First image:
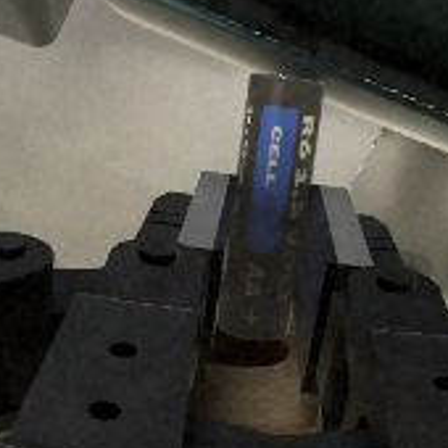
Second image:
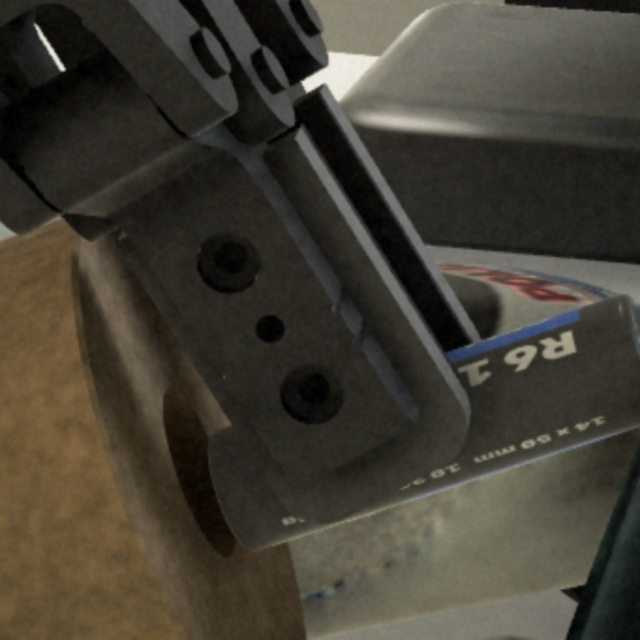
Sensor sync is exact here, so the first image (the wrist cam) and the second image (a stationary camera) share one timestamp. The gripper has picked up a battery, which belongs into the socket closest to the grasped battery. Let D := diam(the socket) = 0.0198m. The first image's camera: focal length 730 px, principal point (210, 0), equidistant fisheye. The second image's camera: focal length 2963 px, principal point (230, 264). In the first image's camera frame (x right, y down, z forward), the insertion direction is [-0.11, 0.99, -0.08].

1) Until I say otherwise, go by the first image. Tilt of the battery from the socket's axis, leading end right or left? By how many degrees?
left, 1°
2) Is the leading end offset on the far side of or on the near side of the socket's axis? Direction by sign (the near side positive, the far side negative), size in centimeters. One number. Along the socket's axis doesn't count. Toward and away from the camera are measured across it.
-0.28
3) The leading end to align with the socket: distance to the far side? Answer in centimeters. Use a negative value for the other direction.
-0.28
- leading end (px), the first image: (251, 332)
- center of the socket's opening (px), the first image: (237, 346)
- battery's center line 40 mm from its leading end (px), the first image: (281, 127)
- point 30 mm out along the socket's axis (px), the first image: (256, 193)
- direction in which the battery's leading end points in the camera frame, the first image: [-0.13, 0.99, -0.09]
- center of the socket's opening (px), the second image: (199, 472)
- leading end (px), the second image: (223, 494)
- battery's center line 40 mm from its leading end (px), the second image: (566, 381)
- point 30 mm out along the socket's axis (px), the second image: (451, 382)
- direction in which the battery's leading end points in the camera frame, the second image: [-0.92, 0.32, 0.23]
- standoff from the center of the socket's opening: 0.21 cm
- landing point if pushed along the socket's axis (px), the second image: (206, 501)
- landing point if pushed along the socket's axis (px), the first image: (249, 342)
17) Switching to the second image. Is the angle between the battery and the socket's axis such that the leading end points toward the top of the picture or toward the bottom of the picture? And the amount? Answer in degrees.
up, 1°
